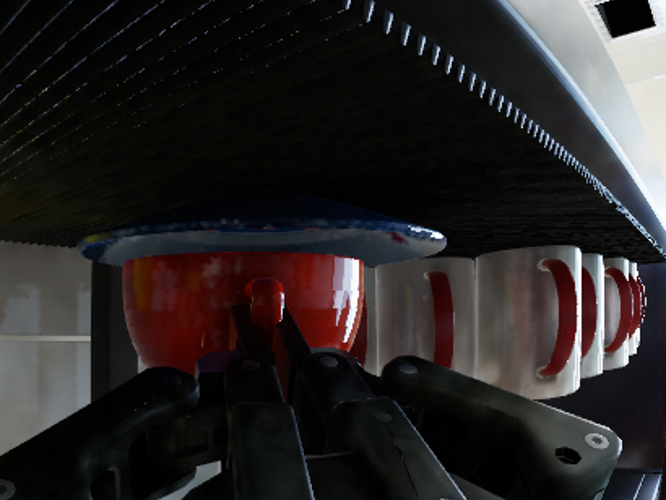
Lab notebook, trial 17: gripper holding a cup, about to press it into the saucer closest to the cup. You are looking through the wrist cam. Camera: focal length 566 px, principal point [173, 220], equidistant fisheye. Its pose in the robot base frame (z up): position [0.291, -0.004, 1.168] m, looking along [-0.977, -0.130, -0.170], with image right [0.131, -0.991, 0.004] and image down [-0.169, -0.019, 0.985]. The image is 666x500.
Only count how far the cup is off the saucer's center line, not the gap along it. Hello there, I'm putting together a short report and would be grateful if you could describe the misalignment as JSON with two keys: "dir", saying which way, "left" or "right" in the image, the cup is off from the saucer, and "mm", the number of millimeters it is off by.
{"dir": "left", "mm": 5.5}
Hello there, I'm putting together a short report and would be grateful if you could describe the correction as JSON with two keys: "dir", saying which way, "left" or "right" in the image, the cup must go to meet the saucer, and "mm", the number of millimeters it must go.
{"dir": "right", "mm": 5.5}
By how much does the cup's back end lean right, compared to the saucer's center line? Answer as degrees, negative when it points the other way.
-1
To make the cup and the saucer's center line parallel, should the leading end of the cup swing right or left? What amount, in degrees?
Left, 1 degree
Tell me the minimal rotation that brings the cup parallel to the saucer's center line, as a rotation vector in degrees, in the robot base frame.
[1, 0, 0]
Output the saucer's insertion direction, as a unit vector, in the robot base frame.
[0.00, 0.00, -1.00]
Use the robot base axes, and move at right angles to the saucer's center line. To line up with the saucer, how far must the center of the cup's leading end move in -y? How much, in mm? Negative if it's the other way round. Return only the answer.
+5.0
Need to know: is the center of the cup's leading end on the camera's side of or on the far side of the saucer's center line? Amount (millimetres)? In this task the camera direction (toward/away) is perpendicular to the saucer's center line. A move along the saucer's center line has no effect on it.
Can't tell exactly from this view: somewhere between 4.0 mm to the camera's side and 21.0 mm to the far side. A closer look or another angle would help.
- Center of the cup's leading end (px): [243, 264]
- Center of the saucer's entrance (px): [257, 254]
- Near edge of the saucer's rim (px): [259, 228]
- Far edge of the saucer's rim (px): [255, 269]
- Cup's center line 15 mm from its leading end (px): [243, 302]
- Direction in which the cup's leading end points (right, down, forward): [0.01, -0.99, 0.17]
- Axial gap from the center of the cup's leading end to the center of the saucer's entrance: 3.4 mm
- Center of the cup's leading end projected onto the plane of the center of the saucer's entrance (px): [243, 255]
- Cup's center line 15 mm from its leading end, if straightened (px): [244, 302]
